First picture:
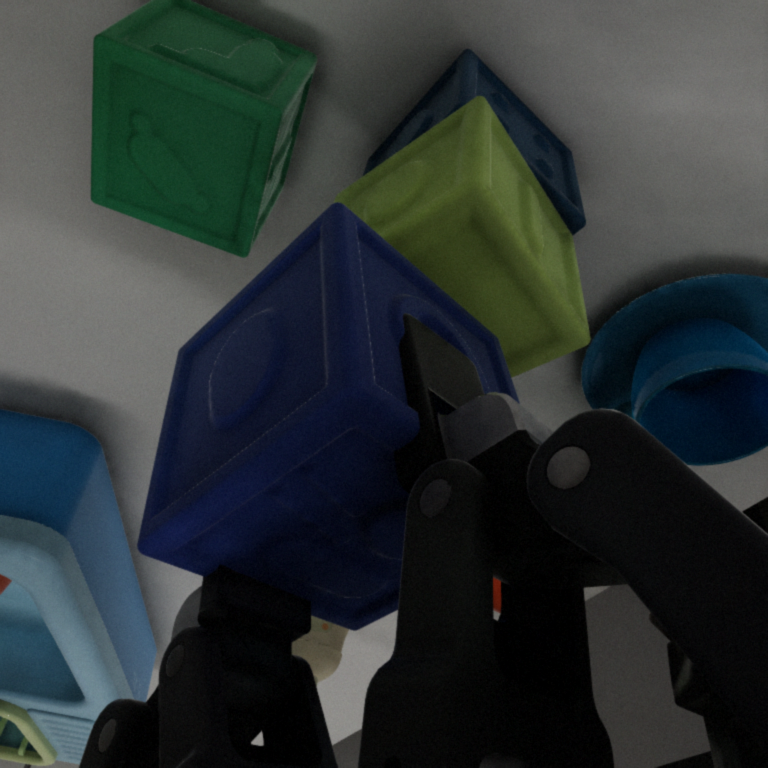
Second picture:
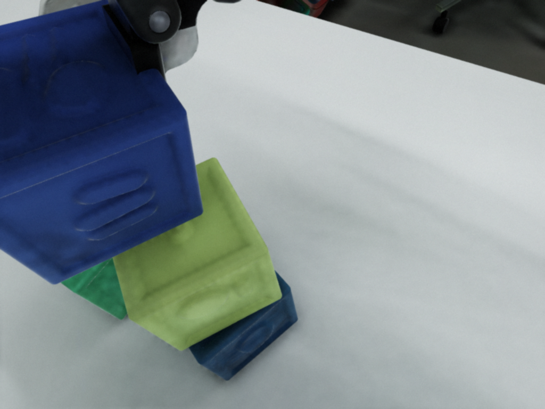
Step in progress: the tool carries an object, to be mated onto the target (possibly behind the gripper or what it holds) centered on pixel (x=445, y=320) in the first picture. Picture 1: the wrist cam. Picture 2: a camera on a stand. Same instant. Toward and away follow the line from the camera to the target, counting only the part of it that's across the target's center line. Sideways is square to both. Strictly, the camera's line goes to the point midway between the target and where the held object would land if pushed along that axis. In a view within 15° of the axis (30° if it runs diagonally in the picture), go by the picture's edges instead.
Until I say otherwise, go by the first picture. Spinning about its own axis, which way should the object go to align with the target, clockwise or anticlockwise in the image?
It should go clockwise.
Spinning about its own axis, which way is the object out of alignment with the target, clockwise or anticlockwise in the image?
It's out anticlockwise.
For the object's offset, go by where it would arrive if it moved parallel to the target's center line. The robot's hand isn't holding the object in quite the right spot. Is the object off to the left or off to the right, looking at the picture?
It's off to the left.
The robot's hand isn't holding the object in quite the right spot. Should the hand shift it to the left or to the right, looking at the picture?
It should shift it to the right.
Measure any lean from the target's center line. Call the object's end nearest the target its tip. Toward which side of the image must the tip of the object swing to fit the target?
Right
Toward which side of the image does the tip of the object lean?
Left
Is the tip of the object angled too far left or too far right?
Too far left
